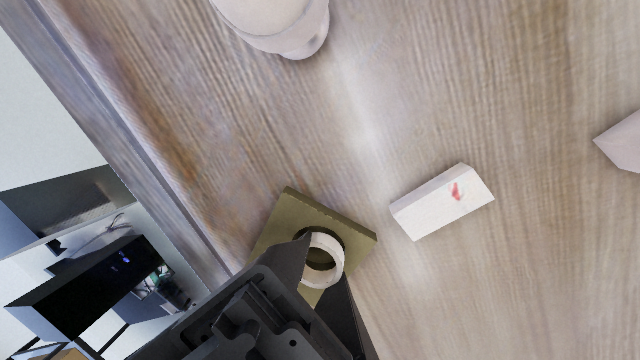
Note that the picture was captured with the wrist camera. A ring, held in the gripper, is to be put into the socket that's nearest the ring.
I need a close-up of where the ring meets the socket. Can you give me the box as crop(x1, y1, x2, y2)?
crop(260, 190, 360, 290)
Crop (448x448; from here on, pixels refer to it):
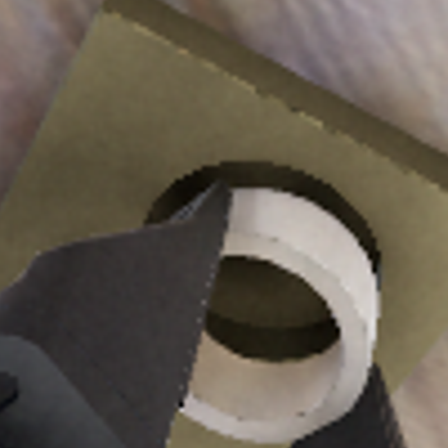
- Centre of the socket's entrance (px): [258, 265]
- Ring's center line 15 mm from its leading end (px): [248, 340]
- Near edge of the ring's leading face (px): [286, 191]
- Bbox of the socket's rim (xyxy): [139, 161, 381, 360]
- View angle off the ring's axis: 36°
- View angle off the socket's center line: 40°
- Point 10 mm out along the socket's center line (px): [250, 302]
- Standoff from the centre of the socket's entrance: 4 mm
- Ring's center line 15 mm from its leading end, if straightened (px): [254, 349]
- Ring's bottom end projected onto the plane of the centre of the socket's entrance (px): [268, 273]
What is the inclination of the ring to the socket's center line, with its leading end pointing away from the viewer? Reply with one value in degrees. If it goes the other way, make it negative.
5
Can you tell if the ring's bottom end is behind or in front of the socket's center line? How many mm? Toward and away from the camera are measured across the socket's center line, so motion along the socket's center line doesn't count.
Behind, 1 mm
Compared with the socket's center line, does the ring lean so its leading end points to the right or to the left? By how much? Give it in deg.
Right, 5°
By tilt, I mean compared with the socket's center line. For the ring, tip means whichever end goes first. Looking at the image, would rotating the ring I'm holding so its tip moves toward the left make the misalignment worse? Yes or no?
No
